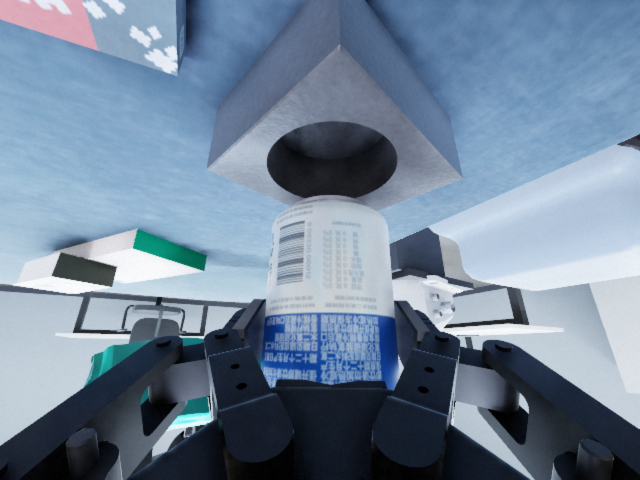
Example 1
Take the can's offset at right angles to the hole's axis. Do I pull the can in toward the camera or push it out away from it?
Pull it in toward the camera, 21.7 mm.

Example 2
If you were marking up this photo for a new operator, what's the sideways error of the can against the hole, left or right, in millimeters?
Left, 1.4 mm
